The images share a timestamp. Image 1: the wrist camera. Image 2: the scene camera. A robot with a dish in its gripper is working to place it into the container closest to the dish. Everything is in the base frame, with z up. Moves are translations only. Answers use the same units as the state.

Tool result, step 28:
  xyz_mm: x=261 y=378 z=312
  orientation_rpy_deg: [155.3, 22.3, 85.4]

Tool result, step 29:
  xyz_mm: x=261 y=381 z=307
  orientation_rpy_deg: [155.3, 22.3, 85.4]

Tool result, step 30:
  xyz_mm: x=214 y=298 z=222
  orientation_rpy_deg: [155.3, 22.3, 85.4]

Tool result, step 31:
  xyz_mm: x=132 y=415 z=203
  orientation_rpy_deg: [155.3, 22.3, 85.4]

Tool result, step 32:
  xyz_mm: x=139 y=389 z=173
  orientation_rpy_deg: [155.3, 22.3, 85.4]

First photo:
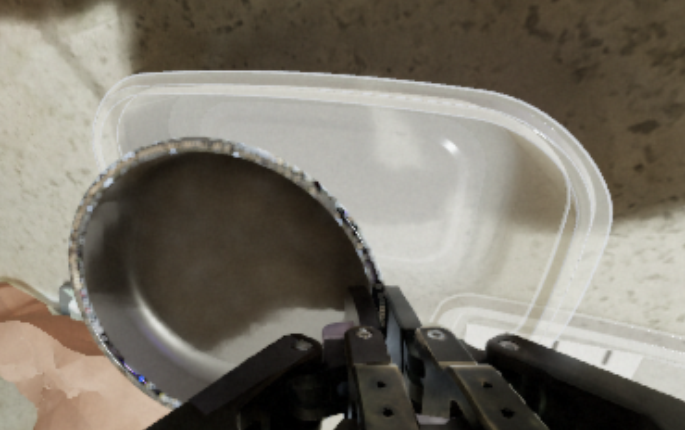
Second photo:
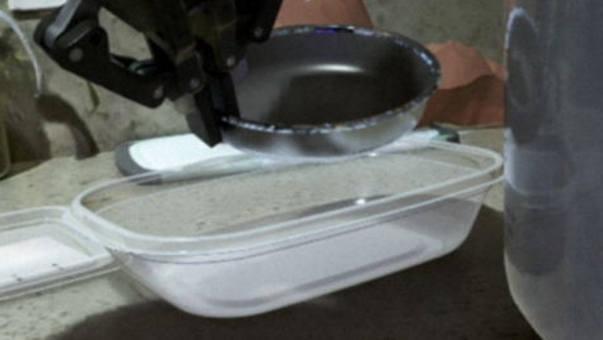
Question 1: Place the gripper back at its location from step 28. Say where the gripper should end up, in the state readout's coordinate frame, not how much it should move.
x=261 y=378 z=312

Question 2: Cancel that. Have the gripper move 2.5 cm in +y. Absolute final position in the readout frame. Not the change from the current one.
x=139 y=414 z=173
